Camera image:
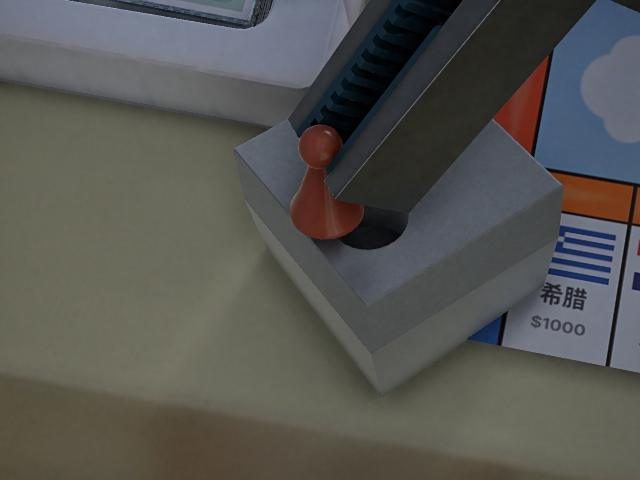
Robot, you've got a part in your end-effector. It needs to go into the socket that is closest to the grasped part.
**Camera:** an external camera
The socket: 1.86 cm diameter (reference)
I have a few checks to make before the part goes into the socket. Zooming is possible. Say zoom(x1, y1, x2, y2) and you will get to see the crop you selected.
zoom(140, 50, 430, 340)
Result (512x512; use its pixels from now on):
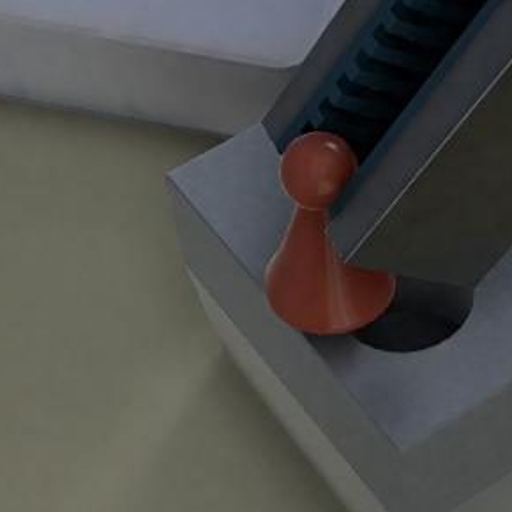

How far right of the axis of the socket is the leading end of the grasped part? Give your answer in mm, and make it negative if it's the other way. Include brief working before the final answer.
Leading end at (330, 288), socket at (403, 295)
Gap along the axis ≈ 4.5 mm
Pushed straight in, it lands at (333, 309)
Its miss has a component of 71.2 px left
Scale that way ≈ 7.56 px/mm
Offset = 71.2 / 7.56 = 9.4 mm
=> -9.4

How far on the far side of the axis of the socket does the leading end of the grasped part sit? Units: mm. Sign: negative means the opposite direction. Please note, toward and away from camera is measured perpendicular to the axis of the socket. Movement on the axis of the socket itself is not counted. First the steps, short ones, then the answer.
Leading end at (330, 288), socket at (403, 295)
Gap along the axis ≈ 4.5 mm
Pushed straight in, it lands at (333, 309)
Its miss has a component of 5.8 px toward the camera
Scale that way ≈ 6.0 px/mm
Offset = 5.8 / 6.0 = 1.0 mm
=> -1.0

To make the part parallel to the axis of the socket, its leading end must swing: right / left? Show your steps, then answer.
Leading end at (330, 288)
20 mm back along its center line: (319, 179)
If it were straight, that would be at (316, 190)
The difference has a component of 4.4 px right
At about 8.1 px/mm, that's 4.4 / 8.1 = 0.5 mm
Its tail end leans asin(0.5 / 20) = 1° that way, so its leading end points left
=> Right

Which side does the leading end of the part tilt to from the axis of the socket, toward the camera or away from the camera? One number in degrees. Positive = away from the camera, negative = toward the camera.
-5
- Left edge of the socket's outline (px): (333, 303)
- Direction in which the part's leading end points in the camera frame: [0.07, 0.66, 0.75]
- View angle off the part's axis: 43 degrees
